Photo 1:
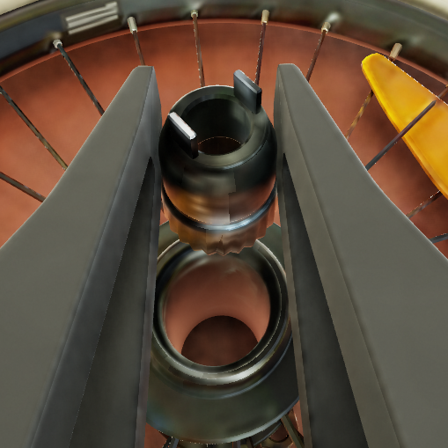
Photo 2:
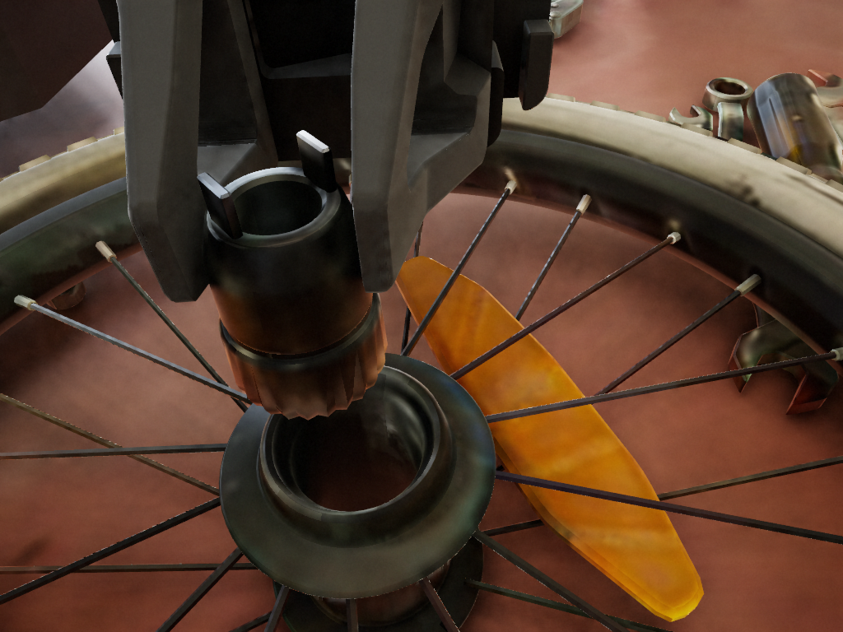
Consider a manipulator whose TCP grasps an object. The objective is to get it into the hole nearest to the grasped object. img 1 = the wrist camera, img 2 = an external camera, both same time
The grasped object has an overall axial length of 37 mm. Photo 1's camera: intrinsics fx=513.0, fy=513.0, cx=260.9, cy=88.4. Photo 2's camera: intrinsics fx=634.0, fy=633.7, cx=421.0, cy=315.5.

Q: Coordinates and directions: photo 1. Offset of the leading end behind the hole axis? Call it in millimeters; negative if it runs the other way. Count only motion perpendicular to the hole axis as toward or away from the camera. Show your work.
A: Photo 1: leading end at (221, 206), hole at (215, 298)
Photo 2: leading end at (313, 364), hole at (353, 433)
Let g be the gap along the axis, d the offset away from photo 1's camera, and s the offset to the right in photo 1
s ≈ 2.6 mm
In photo 1 it looks 18.0 mm out along the axis: 0.3 g + 0.95 d - 0.03 s = 18.0
In photo 2 it looks 11.9 mm out along the axis: 0.56 g - 0.82 d + 0.13 s = 11.9
Solving: g = 33.2 mm, d = 8.6 mm
Answer: 8.6
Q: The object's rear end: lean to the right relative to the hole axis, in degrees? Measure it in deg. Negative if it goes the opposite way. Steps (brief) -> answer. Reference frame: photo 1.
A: Leading end at (221, 206)
30 mm back along its center line: (217, 126)
If it were straight, that would be at (218, 125)
The difference has a component of 1.7 px to the left
At about 5.94 px/mm, that's 1.7 / 5.94 = 0.3 mm
Its rear end leans asin(0.3 / 30) = 1° that way, so its leading end points to the right
Answer: -1
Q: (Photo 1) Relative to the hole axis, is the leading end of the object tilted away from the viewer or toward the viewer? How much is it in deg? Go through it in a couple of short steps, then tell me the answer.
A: If it were straight, the object would be seen about 26° from end-on
It's seen about 26° from end-on
Its rear end leans 26 - 26 = 0°
Answer: 0 deg
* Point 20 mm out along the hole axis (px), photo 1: (213, 270)
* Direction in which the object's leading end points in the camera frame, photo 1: [-0.03, 0.63, 0.78]
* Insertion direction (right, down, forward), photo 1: [-0.04, 0.63, 0.77]
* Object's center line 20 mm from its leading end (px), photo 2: (291, 269)
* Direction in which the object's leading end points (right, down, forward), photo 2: [0.03, 0.69, 0.72]
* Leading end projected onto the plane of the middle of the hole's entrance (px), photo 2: (340, 471)
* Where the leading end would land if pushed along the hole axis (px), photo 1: (223, 264)
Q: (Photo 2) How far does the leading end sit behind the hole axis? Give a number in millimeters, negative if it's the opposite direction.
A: -7.9
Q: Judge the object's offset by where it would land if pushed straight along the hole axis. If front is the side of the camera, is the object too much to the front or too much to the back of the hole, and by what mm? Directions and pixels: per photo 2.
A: Too much to the front, 7.9 mm.
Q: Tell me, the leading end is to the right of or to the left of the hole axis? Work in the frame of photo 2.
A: Left
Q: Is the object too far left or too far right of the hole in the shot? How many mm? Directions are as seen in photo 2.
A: Left, 4.2 mm
